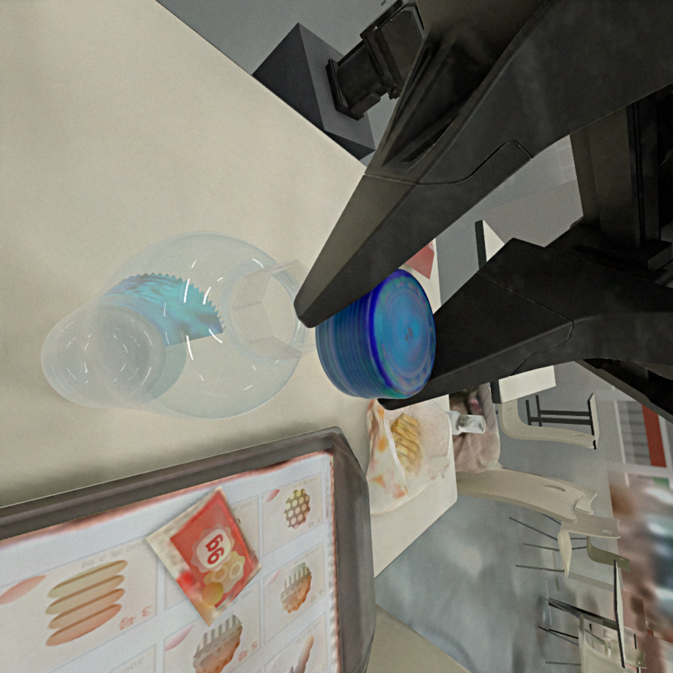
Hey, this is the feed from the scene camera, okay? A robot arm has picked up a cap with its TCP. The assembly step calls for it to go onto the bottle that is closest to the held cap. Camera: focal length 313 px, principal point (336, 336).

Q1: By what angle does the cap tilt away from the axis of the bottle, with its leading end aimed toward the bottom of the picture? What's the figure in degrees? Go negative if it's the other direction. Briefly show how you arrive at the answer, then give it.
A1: Leading end at (357, 336)
10 mm back along its center line: (388, 333)
If it were straight, that would be at (389, 332)
The difference has a component of 1.3 px toward the bottom of the picture
At about 3.97 px/mm, that's 1.3 / 3.97 = 0.3 mm
Its tail end leans asin(0.3 / 10) = 2° that way, so its leading end points toward the top of the picture
So: -2
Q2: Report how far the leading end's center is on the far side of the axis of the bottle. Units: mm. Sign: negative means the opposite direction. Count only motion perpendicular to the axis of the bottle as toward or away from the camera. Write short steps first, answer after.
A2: Leading end at (357, 336), bottle at (299, 307)
Gap along the axis ≈ 11.8 mm
Pushed straight on, it lands at (326, 341)
Its miss has a component of 19.3 px to the far side
Scale that way ≈ 2.43 px/mm
Offset = 19.3 / 2.43 = 7.9 mm
So: 7.9
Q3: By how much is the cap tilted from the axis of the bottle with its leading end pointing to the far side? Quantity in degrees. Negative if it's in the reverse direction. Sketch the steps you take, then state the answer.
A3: If it were straight, the cap would be seen about 54° from end-on
It's seen about 51° from end-on
Its tail end leans 54 - 51 = 3° to the near side, so its leading end points to the far side
So: 3
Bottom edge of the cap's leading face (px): (367, 394)
